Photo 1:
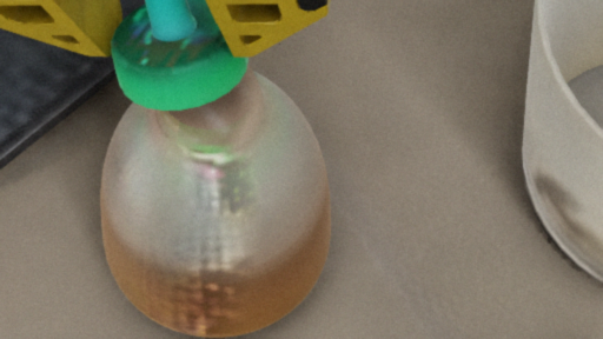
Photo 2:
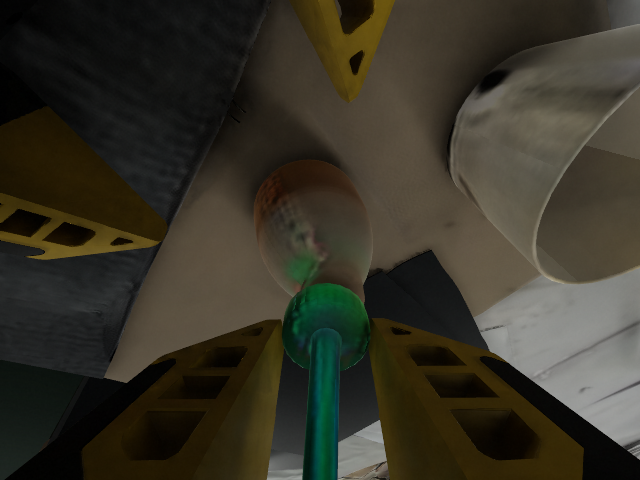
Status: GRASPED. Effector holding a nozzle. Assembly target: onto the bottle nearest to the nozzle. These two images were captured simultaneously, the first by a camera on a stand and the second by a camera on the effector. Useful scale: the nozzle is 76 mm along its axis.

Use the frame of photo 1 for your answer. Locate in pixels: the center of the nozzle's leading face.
[184, 70]
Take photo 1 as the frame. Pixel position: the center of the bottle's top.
[208, 87]
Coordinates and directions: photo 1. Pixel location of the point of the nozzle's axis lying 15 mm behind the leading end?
[172, 20]
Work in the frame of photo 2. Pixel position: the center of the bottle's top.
[336, 305]
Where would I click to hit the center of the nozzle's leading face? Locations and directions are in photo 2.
[325, 319]
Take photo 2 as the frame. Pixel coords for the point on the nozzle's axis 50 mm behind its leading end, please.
[326, 460]
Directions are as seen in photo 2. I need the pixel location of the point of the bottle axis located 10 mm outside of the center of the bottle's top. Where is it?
[342, 325]
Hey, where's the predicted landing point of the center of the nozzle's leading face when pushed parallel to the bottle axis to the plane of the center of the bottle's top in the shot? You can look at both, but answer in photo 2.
[322, 307]
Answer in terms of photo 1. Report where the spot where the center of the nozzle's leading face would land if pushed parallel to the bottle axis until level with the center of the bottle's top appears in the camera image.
[185, 83]
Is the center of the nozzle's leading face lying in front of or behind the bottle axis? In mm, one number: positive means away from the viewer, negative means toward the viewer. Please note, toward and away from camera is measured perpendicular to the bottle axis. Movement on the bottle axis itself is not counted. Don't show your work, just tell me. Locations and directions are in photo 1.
2
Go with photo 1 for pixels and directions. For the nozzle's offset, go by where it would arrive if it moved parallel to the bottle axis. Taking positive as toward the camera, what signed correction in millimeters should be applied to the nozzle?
+2 mm
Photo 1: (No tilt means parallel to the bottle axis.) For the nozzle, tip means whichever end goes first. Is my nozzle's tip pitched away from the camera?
No.
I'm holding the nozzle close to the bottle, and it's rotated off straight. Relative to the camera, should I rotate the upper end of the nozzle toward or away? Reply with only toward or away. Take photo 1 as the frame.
toward
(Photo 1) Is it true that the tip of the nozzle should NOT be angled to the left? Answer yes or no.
no
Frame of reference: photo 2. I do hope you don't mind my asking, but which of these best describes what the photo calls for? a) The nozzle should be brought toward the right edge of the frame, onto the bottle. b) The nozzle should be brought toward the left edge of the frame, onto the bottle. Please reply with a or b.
a
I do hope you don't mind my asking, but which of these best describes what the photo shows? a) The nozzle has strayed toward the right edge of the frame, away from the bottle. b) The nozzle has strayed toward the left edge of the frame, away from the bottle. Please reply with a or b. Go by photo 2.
b
